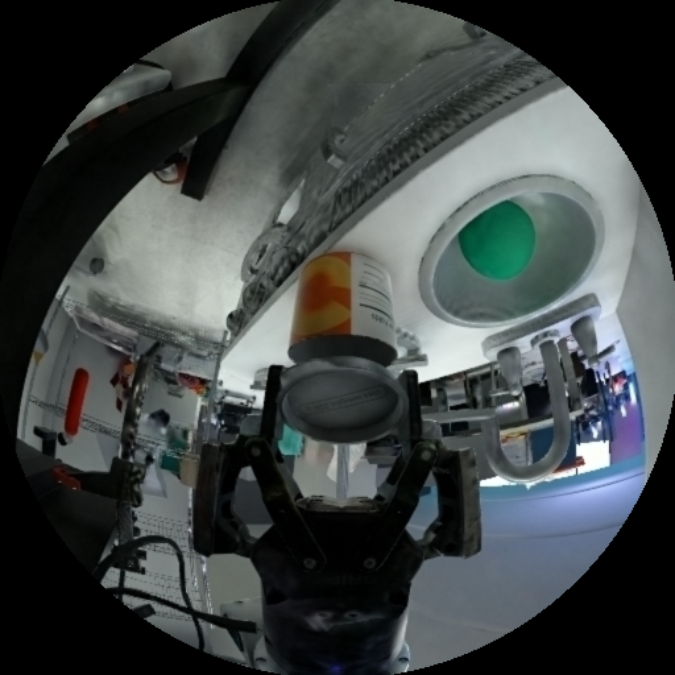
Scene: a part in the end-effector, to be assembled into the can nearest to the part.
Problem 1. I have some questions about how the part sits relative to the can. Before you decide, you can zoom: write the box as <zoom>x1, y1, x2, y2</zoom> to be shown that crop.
<zoom>260, 260, 480, 480</zoom>
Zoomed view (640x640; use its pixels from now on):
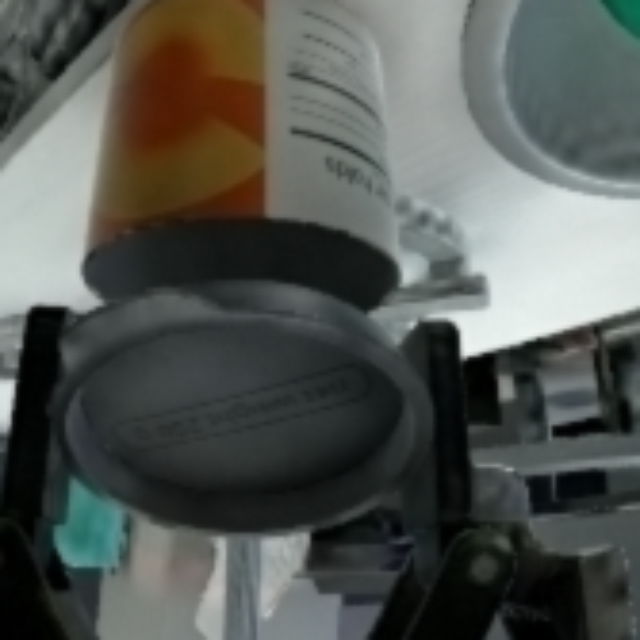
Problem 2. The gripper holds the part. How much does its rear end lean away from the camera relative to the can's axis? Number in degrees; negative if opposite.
-27
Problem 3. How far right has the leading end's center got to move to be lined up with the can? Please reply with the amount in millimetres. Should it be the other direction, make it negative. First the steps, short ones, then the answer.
Leading end at x=241, y=407, can at x=241, y=286
Gap along the axis ≈ 26.4 mm
Pushed straight in, it lands at x=244, y=270
Its miss has a component of 2.9 px right
Scale that way ≈ 5.09 px/mm
Offset = 2.9 / 5.09 = 0.6 mm
Final answer: -0.6
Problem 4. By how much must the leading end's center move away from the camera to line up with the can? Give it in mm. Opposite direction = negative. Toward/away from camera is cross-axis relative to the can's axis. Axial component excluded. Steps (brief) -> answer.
Leading end at x=241, y=407, can at x=241, y=286
Gap along the axis ≈ 26.4 mm
Pushed straight in, it lands at x=244, y=270
Its miss has a component of 15.9 px closer to the camera
Scale that way ≈ 1.89 px/mm
Offset = 15.9 / 1.89 = 8.4 mm
Final answer: 8.4
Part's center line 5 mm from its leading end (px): x=240, y=429
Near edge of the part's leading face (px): x=244, y=279
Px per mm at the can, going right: 4.9
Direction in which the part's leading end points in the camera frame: [0.03, -0.59, 0.80]
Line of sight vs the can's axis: 69 deg
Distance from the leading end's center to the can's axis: 8.4 mm
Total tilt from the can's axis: 27 deg
